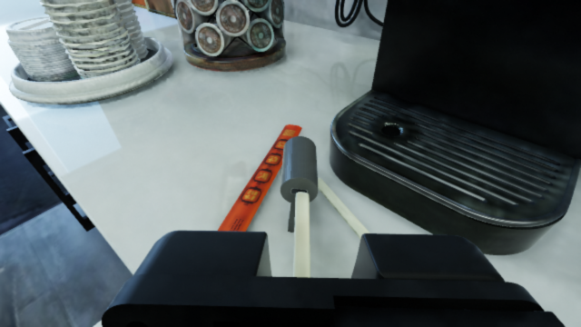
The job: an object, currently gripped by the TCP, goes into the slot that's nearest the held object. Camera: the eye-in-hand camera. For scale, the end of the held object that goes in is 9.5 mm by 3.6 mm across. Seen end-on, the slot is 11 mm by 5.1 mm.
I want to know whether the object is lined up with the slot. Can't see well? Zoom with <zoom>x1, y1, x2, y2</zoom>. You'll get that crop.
<zoom>260, 160, 360, 260</zoom>
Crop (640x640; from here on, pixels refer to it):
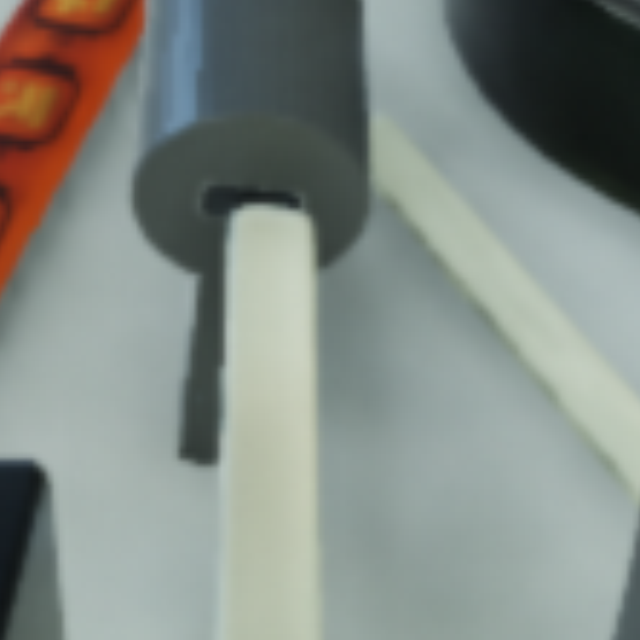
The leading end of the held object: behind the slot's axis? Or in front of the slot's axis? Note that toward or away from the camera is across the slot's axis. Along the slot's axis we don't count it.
in front
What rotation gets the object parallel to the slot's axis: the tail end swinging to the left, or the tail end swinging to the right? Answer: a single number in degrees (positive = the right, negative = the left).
-0.1
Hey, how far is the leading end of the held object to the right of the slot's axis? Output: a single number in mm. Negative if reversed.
2.3
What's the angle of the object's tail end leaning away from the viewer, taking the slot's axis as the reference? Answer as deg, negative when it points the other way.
5.7
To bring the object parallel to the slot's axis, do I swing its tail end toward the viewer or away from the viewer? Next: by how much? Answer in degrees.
toward, 5.7 degrees
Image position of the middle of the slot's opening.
[250, 204]
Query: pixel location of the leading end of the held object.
[271, 212]
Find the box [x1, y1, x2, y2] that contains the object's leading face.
[229, 198, 313, 226]
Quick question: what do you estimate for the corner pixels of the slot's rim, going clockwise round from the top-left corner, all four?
[205, 183], [302, 194], [295, 225], [200, 214]
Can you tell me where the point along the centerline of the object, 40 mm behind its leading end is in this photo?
[269, 546]
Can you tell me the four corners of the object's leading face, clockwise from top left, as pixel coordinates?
[233, 198], [313, 206], [307, 226], [229, 217]
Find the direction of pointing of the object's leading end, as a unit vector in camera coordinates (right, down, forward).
[0.03, -0.72, 0.69]
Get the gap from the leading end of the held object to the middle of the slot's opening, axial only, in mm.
3.3 mm
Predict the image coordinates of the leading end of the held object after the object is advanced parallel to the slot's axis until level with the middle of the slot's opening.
[271, 190]
